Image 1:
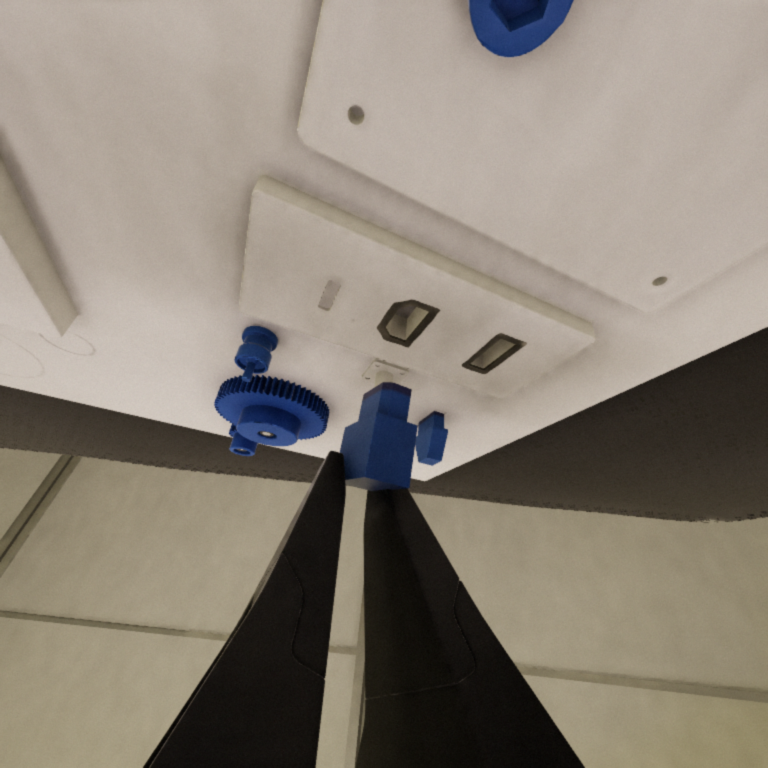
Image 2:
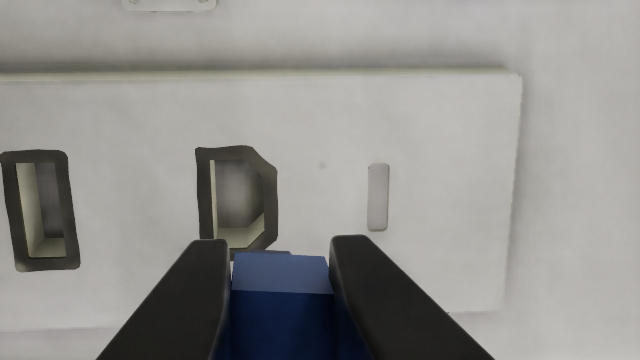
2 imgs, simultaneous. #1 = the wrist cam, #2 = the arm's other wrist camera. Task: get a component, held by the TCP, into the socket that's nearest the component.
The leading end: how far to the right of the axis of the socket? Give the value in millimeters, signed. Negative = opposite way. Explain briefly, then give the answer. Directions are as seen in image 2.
Leading end at (272, 304), socket at (237, 205)
Gap along the axis ≈ 32.1 mm
Pushed straight in, it lands at (270, 225)
Its miss has a component of 33.7 px right
Scale that way ≈ 5.18 px/mm
Offset = 33.7 / 5.18 = 6.5 mm
Final answer: 6.5
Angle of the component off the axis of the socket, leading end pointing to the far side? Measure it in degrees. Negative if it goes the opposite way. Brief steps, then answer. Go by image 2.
Leading end at (272, 304)
10 mm back along its center line: (274, 329)
If it were straight, that would be at (274, 339)
The difference has a component of 9.8 px to the near side
At about 6.51 px/mm, that's 9.8 / 6.51 = 1.5 mm
Its back end leans asin(1.5 / 10) = 9° that way, so its leading end points to the far side
Final answer: 9
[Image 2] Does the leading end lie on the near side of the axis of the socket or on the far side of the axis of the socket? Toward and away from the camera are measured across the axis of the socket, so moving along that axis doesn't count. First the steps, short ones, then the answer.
Image 2: leading end at (272, 304), socket at (237, 205)
Image 1: leading end at (384, 392), socket at (404, 323)
Let g be the gap along the axis, d the offset away from image 2's camera, and s the offset to the right in image 2
s ≈ 6.5 mm
In image 2 it looks 14.2 mm out along the axis: 0.34 g + 0.94 d - 0.07 s = 14.2
In image 1 it looks 19.9 mm out along the axis: 0.75 g - 0.59 d - 0.3 s = 19.9
Solving: g = 32.2 mm, d = 3.9 mm
Final answer: Far side
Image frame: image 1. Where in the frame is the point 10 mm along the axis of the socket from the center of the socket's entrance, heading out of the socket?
(402, 346)
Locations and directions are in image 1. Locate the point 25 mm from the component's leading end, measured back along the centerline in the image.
(369, 481)
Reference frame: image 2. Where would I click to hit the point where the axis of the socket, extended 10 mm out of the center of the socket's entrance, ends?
(235, 224)
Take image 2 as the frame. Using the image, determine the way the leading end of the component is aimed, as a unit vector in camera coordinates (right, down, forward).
[-0.09, -0.16, 0.98]
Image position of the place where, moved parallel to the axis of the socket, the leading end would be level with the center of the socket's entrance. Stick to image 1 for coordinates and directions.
(393, 309)
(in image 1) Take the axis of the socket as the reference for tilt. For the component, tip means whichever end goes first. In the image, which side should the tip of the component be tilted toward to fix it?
Left
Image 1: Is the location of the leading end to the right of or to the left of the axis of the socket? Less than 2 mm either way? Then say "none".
Left
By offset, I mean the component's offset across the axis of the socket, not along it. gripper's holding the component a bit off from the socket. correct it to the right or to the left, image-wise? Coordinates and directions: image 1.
to the right
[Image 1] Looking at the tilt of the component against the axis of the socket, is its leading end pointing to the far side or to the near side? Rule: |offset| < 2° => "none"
Near side
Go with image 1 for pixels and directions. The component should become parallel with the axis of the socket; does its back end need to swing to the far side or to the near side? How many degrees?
Near side, 8°
